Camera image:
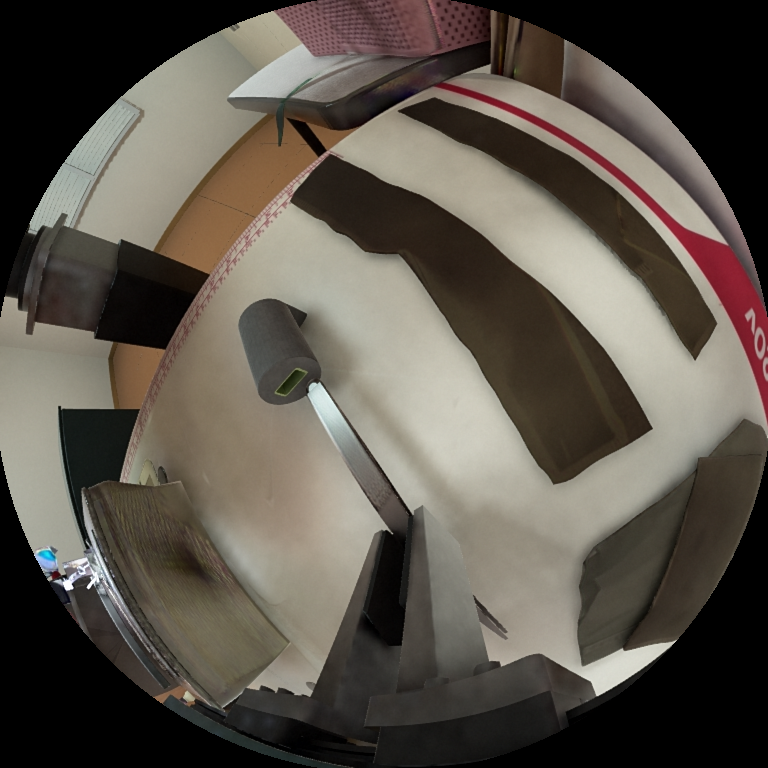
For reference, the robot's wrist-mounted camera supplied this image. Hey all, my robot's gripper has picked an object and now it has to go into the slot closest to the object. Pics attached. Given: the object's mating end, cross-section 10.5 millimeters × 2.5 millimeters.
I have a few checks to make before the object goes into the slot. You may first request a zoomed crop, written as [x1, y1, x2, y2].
[250, 360, 380, 490]
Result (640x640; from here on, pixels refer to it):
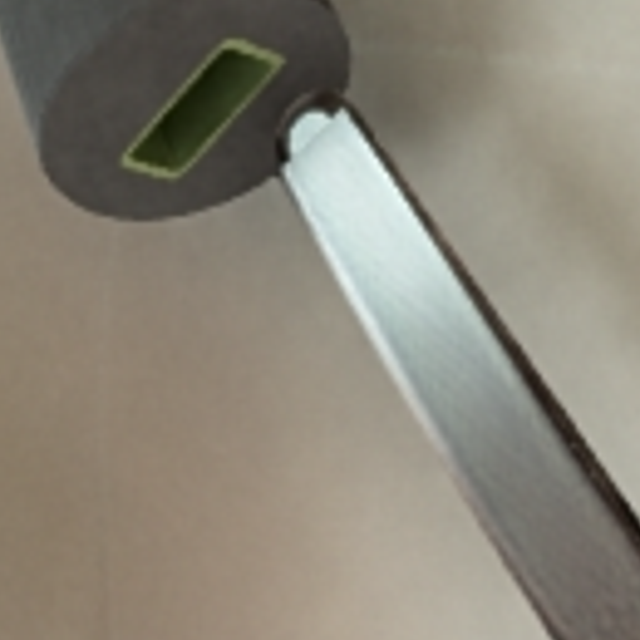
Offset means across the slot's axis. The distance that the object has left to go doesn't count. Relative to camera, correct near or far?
Near
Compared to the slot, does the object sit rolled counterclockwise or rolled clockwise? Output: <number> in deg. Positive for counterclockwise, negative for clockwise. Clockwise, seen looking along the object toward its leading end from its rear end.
-2
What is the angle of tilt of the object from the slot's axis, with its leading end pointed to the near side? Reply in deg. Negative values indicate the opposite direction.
8
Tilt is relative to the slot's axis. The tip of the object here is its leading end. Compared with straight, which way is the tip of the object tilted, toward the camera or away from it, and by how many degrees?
Toward the camera, 8°
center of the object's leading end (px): (293, 102)
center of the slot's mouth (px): (200, 111)
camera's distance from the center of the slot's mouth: 11.9 cm
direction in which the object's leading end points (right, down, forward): [-0.57, -0.76, 0.32]
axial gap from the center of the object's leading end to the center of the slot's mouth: 1.3 mm
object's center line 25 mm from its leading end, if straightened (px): (413, 323)
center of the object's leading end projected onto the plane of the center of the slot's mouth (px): (288, 92)
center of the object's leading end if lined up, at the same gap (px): (205, 122)
